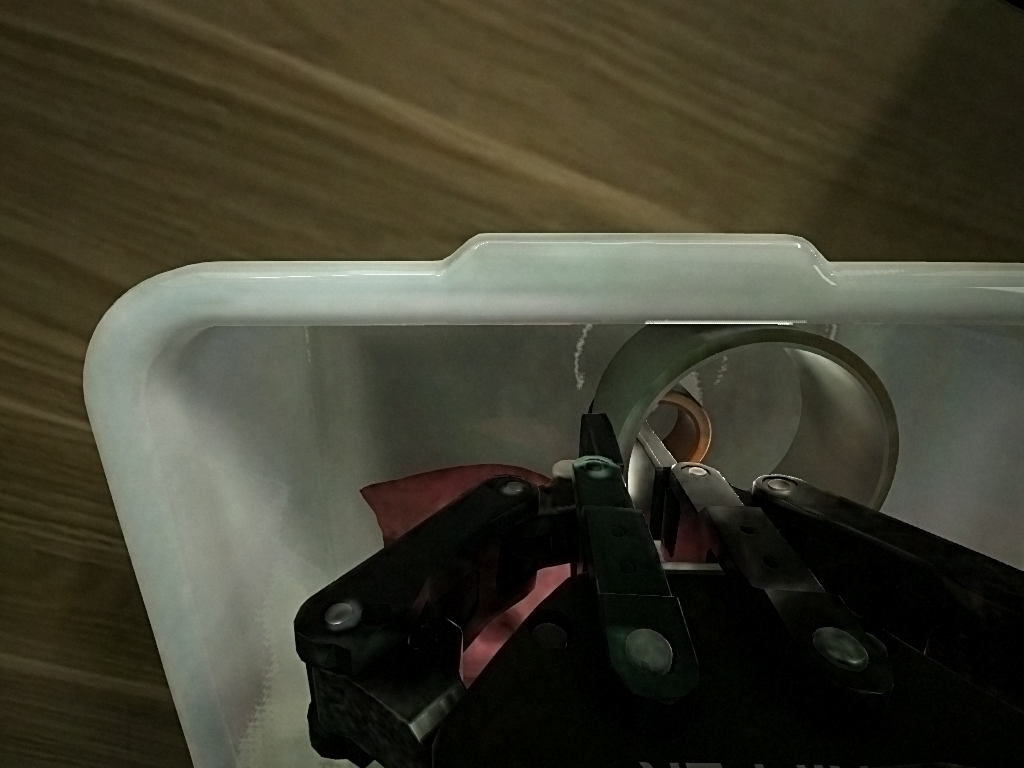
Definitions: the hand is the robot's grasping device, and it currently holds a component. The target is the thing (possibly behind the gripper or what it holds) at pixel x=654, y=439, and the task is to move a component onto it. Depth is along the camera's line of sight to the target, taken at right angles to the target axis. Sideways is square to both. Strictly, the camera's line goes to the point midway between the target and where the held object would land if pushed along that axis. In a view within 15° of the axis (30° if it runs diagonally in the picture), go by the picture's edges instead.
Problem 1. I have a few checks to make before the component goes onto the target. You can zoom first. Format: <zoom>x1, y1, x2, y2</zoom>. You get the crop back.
<zoom>470, 240, 800, 570</zoom>
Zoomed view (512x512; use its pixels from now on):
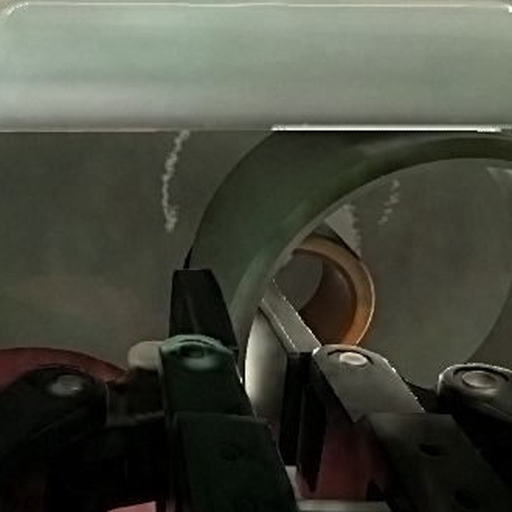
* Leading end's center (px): [359, 274]
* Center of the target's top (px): [285, 309]
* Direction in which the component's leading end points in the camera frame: [0.01, -0.30, 0.95]
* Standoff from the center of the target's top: 10.2 mm
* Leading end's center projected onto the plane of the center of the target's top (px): [345, 258]
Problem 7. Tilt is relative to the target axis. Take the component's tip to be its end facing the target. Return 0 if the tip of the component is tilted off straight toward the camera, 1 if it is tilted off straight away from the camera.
1
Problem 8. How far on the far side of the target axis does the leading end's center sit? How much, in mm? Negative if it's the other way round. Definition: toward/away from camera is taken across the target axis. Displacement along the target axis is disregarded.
-2.5
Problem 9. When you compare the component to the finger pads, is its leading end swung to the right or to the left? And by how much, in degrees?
0 degrees
